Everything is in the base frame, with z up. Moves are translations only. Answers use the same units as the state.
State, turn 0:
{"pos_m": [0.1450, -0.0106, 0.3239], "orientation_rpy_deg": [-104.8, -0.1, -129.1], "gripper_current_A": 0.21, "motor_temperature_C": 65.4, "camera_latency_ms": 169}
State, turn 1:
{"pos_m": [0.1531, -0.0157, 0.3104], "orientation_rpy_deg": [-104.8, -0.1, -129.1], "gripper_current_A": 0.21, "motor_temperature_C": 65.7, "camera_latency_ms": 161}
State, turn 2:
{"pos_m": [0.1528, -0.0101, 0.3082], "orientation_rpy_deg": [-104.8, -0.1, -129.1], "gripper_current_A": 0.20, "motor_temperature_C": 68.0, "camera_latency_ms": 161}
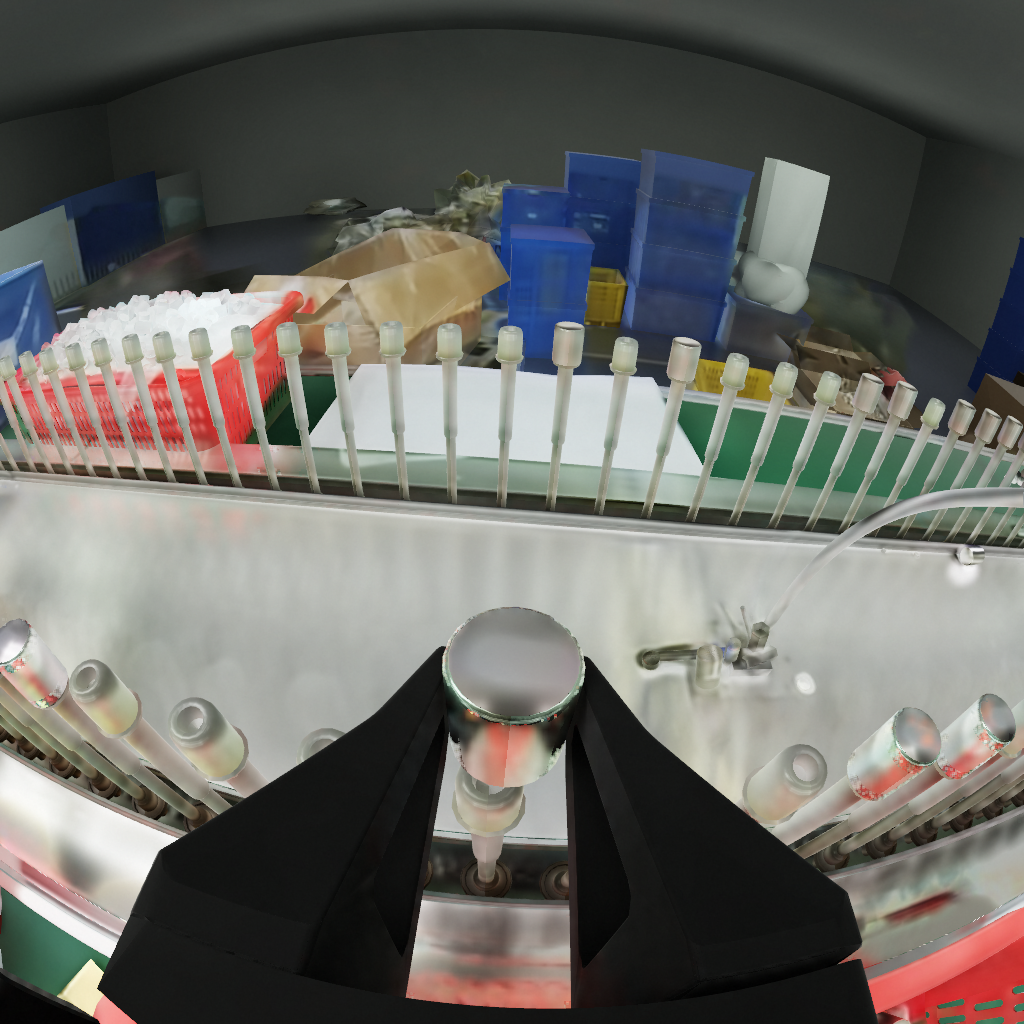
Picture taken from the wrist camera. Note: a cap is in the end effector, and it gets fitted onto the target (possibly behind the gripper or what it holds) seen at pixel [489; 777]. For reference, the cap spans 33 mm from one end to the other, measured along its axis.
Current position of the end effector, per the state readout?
[0.1528, -0.0101, 0.3082]

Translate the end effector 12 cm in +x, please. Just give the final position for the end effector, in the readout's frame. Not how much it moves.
[0.2728, -0.0101, 0.3082]
